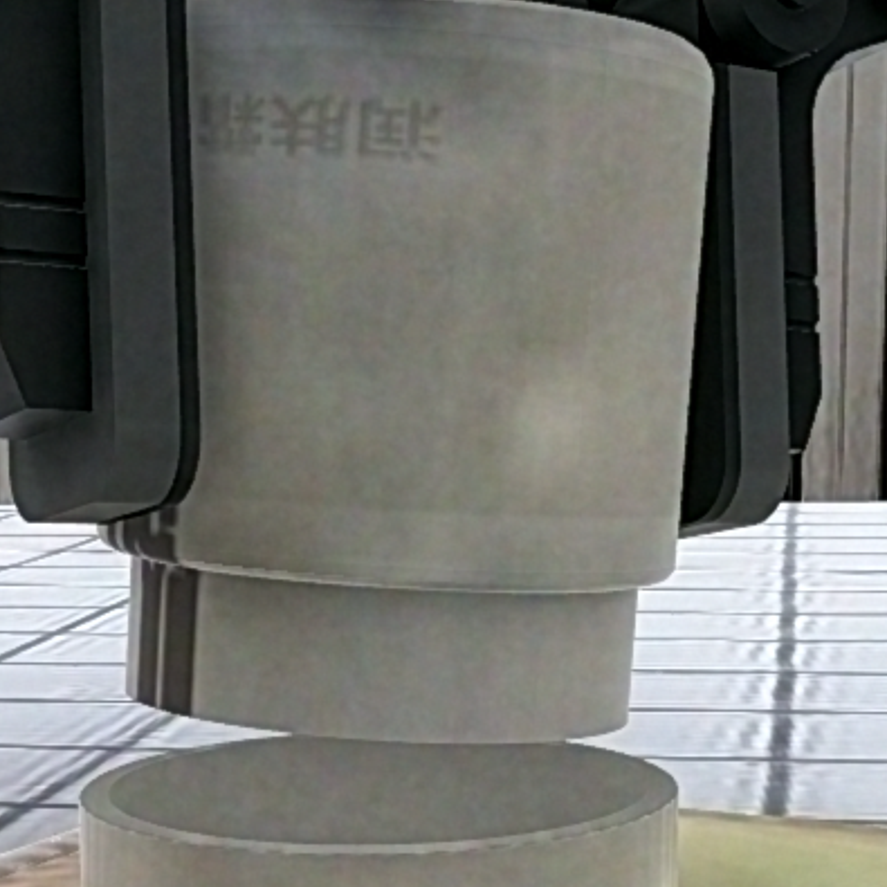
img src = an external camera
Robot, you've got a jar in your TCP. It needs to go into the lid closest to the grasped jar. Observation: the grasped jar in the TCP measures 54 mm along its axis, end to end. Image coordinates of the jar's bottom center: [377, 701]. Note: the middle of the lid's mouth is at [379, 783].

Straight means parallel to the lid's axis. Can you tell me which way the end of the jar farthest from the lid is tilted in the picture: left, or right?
Right
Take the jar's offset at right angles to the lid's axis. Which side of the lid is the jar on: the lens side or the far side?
the far side
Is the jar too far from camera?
Yes
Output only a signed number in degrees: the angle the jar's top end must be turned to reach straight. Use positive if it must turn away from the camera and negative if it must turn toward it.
-2
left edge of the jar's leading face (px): [126, 686]
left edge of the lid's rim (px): [107, 788]
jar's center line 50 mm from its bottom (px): [415, 85]
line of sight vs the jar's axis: 82°
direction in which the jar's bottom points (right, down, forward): [-0.06, 0.99, 0.14]
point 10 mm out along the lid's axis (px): [377, 658]
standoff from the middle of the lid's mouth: 5 mm
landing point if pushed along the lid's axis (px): [378, 756]
